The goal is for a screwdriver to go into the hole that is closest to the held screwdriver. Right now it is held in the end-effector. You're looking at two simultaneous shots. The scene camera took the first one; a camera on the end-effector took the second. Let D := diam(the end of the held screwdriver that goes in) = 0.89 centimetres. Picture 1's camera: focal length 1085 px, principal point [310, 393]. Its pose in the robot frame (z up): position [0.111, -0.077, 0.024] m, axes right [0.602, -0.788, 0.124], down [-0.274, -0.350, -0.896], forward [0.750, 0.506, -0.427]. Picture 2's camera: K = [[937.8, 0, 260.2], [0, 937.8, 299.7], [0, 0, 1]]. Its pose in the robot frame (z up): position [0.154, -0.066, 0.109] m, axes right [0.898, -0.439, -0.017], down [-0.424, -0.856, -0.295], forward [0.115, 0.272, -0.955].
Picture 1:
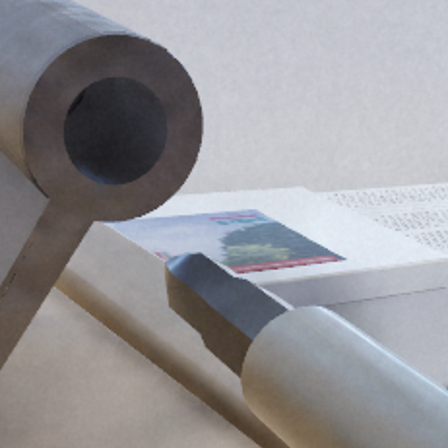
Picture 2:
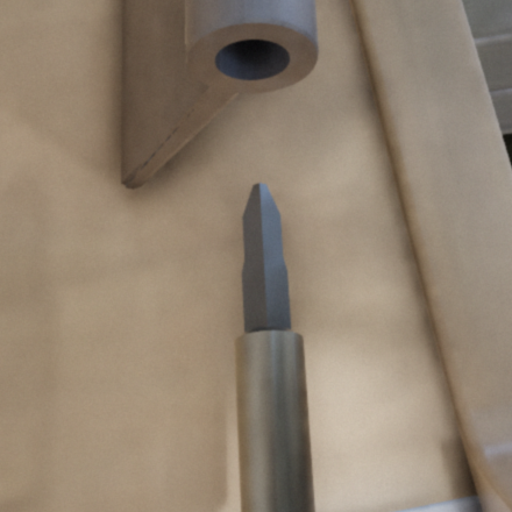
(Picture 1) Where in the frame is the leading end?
[174, 267]
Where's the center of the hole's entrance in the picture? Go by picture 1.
[116, 132]
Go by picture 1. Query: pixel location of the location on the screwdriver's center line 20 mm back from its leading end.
[287, 357]
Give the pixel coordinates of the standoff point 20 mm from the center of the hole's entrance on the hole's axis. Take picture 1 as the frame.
[205, 196]
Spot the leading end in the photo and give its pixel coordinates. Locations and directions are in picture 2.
[259, 186]
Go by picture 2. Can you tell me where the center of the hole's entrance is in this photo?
[252, 60]
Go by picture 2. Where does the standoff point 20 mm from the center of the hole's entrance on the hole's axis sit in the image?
[257, 201]
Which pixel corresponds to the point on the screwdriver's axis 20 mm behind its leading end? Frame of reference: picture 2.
[267, 328]
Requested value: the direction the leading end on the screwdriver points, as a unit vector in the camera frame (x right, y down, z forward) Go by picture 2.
[-0.05, -0.95, 0.32]
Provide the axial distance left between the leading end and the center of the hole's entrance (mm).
14.4
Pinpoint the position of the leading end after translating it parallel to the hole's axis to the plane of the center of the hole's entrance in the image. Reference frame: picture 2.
[256, 90]
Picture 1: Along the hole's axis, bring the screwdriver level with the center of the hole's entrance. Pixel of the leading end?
[115, 214]
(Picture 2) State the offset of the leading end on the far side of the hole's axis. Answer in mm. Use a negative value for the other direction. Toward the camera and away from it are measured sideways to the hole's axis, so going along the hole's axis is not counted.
7.8
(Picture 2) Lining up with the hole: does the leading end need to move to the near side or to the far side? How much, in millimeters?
7.8 mm to the near side
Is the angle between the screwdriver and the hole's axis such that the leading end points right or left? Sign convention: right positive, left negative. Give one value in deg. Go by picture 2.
-0.8
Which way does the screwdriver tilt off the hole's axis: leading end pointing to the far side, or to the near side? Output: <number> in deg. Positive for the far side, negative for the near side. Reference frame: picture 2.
1.6
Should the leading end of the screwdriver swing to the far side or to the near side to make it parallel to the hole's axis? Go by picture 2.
near side
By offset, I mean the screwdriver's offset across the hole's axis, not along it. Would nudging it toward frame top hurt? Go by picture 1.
No
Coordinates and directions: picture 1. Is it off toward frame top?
No
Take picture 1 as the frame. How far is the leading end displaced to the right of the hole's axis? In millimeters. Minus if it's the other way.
-0.8
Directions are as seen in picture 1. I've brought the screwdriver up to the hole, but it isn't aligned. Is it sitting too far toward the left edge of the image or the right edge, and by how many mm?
The left edge, 0.8 mm
